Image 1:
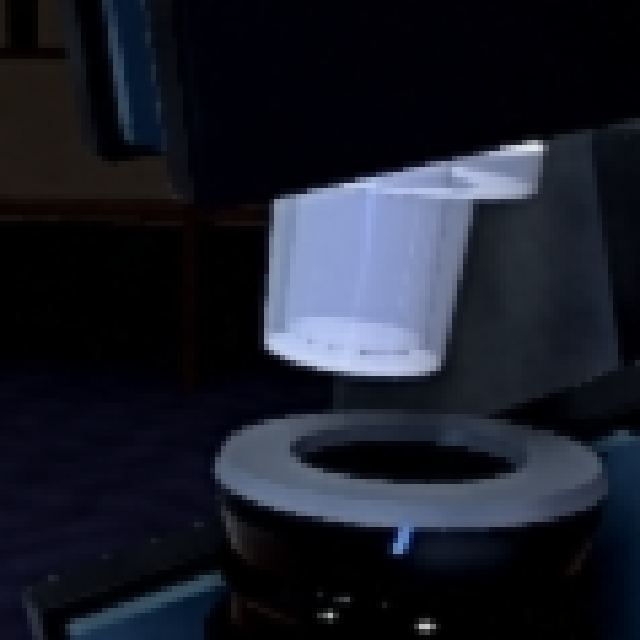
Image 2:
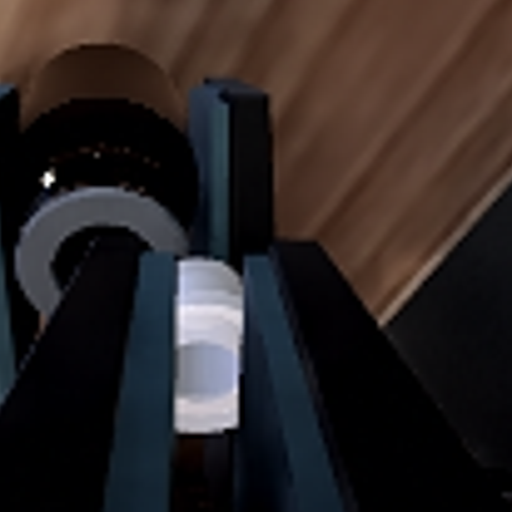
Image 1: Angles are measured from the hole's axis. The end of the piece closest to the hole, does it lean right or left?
It leans left.
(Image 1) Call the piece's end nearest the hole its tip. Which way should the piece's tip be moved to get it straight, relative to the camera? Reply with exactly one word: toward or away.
toward
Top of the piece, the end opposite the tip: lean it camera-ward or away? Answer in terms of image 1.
Away
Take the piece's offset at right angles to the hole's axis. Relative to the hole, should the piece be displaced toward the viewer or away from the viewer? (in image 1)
Toward the viewer
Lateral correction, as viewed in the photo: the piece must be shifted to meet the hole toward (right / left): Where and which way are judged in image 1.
Right
